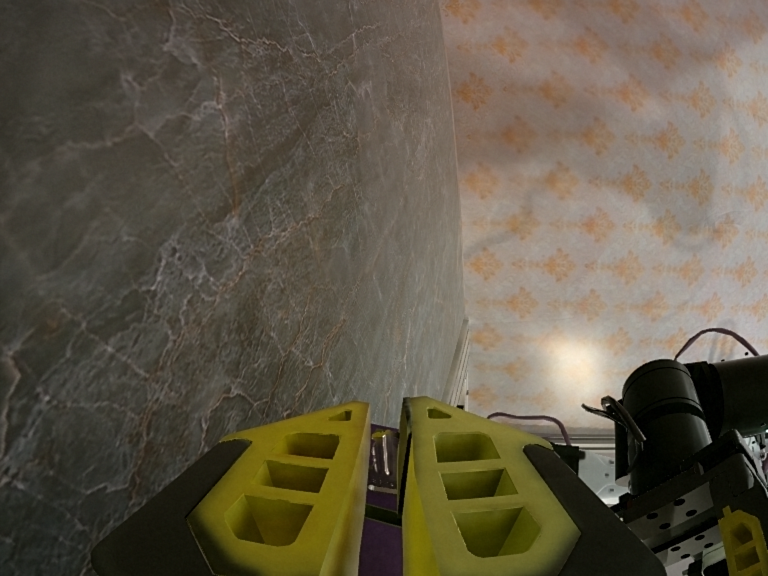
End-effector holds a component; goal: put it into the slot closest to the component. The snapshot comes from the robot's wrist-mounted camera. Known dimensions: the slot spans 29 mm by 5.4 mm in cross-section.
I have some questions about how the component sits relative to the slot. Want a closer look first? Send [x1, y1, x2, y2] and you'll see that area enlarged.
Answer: [300, 310, 540, 550]
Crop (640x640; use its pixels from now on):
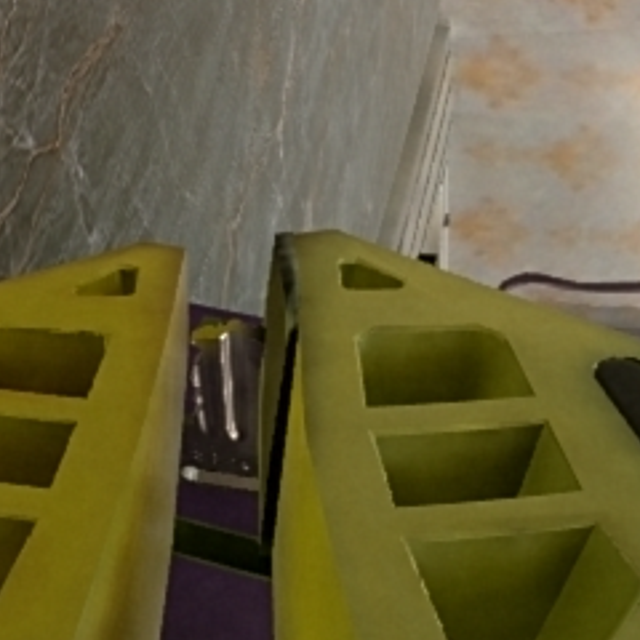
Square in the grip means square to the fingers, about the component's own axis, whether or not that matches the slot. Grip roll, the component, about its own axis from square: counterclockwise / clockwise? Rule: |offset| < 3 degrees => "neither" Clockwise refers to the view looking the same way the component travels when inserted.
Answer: Clockwise
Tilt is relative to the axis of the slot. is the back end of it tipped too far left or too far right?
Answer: right
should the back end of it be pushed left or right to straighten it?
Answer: left
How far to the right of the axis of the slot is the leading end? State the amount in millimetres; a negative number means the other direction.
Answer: 6.7
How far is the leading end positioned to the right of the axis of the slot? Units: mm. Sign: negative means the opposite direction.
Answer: 6.7
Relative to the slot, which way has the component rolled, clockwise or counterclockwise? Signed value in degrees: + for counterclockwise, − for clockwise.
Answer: 11
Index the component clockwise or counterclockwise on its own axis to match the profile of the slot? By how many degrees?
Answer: Clockwise, 11 degrees
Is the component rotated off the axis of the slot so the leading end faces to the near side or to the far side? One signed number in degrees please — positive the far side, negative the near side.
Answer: 19
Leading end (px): [237, 487]
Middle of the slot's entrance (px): [201, 542]
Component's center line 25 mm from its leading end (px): [235, 424]
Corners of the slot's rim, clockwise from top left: [118, 501], [304, 552], [291, 583], [102, 529]
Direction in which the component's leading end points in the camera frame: [0.02, 0.72, 0.69]
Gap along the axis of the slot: 12.5 mm
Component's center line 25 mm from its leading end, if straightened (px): [212, 368]
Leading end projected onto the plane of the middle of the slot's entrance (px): [248, 534]
